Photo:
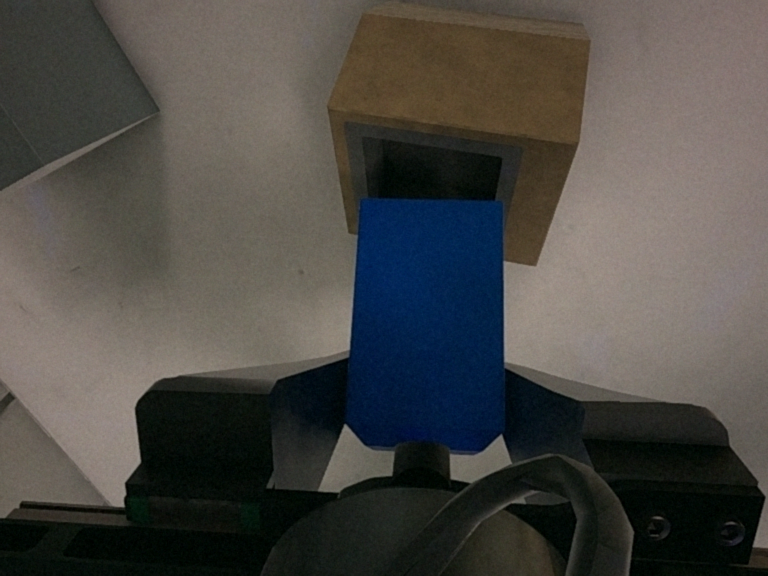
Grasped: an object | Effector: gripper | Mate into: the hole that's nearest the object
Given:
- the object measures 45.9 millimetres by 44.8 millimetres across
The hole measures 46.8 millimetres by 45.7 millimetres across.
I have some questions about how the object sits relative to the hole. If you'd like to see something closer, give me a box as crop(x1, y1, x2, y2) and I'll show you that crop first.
crop(210, 10, 640, 440)
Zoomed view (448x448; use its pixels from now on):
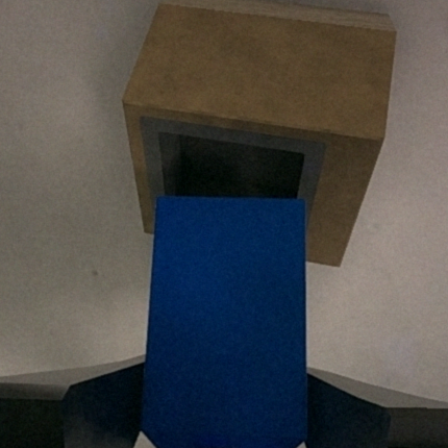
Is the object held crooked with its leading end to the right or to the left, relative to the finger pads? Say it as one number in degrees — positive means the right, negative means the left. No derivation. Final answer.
0
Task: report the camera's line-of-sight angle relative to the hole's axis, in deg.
53°
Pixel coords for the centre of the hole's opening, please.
(228, 189)
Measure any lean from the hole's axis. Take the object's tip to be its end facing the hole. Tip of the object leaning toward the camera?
Yes
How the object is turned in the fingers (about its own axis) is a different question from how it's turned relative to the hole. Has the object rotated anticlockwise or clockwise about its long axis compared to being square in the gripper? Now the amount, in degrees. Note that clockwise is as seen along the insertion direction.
0°
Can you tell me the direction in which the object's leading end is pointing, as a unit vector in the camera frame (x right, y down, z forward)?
[0.05, -0.95, 0.30]
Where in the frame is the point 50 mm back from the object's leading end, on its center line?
(224, 375)
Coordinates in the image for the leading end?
(229, 227)
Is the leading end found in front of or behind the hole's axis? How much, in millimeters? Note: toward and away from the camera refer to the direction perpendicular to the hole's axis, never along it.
Behind, 4.2 mm
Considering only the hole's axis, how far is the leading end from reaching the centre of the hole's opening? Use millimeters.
11.7 mm
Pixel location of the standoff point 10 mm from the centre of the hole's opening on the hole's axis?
(222, 213)
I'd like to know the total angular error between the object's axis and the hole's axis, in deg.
15°
